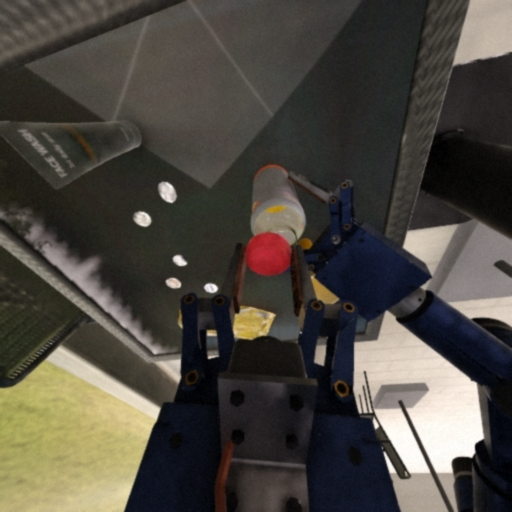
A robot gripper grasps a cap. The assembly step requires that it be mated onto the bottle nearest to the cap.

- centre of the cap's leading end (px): (268, 247)
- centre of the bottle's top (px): (281, 244)
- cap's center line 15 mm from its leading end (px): (268, 260)
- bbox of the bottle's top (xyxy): [265, 230, 296, 256]
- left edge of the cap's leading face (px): (248, 248)
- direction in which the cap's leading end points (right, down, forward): [0.06, -0.73, 0.68]
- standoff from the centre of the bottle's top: 10.2 mm
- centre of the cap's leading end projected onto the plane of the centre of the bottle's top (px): (268, 241)

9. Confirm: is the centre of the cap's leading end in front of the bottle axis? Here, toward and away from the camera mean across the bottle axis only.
yes

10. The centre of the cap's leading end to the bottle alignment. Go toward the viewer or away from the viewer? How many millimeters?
away, 5.4 mm

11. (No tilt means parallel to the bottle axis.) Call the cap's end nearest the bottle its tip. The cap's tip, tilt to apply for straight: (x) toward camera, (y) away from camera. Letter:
y

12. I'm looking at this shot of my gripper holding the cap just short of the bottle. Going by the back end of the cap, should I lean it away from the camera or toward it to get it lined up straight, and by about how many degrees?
Toward the camera, 9°

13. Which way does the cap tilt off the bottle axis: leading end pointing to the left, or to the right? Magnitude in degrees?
right, 4 deg

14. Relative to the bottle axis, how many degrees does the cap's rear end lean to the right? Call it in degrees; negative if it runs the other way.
-4
